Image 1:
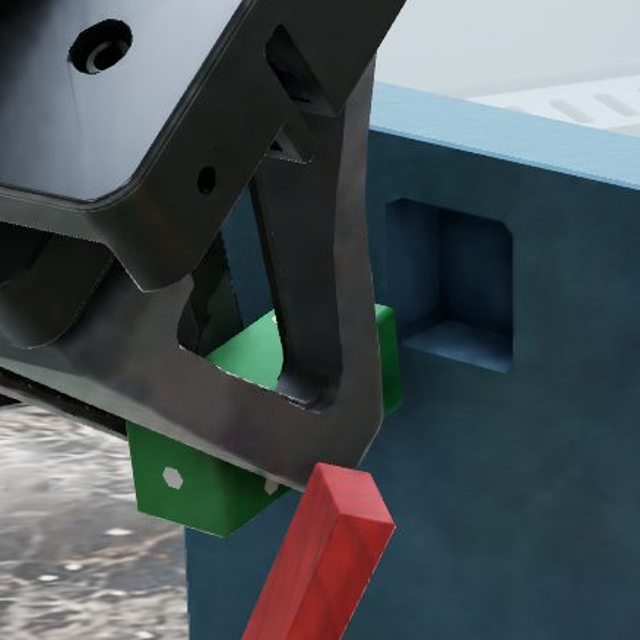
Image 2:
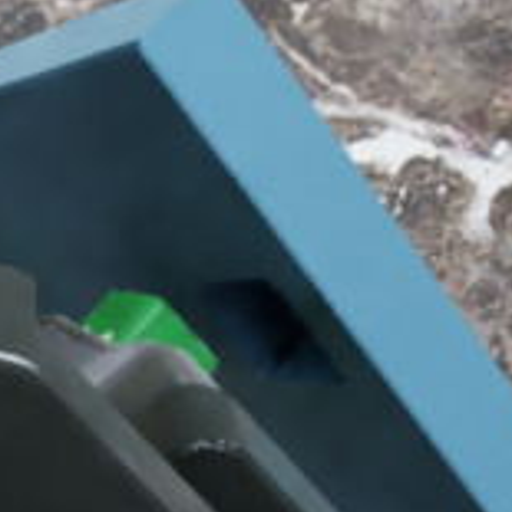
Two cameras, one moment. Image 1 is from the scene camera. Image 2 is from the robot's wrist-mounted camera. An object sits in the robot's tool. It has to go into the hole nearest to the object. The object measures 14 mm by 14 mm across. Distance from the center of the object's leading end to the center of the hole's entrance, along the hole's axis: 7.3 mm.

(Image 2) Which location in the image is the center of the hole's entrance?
(266, 332)
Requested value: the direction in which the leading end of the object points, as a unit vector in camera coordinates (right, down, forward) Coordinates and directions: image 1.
[0.55, -0.42, 0.73]
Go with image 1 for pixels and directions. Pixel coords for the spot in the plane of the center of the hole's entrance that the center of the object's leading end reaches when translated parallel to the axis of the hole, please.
(393, 326)
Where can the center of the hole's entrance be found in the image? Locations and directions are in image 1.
(448, 284)
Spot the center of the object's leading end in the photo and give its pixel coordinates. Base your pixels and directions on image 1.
(356, 343)
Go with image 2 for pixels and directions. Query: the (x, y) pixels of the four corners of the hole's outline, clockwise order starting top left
(186, 283), (270, 278), (351, 384), (263, 380)
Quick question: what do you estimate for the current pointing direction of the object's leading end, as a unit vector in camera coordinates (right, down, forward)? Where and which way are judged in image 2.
[0.63, -0.71, 0.30]
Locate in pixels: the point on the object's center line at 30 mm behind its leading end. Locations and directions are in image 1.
(205, 454)
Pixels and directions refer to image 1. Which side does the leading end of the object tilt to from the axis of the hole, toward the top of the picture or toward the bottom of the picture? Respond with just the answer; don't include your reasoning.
Up
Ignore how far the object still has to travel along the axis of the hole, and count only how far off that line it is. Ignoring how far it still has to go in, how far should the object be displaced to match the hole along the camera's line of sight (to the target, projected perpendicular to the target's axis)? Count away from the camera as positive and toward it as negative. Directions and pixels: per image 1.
-11 mm
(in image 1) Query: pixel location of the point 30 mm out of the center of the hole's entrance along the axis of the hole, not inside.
(287, 357)
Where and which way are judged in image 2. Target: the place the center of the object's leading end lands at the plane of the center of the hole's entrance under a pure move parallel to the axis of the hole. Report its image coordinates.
(199, 287)
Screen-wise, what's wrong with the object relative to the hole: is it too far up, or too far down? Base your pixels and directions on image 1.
It's too far down on the screen.
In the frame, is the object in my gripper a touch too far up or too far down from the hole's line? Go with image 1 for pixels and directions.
down
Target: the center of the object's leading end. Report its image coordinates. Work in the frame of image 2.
(167, 323)
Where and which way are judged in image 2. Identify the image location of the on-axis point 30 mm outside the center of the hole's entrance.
(131, 495)
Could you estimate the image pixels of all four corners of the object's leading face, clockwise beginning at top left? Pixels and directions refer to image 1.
(305, 281), (398, 304), (407, 406), (315, 381)
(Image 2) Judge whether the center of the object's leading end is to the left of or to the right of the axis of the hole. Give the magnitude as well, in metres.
Left, 0.011 m
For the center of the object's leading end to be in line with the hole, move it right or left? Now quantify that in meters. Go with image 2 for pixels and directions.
Right, 0.011 m
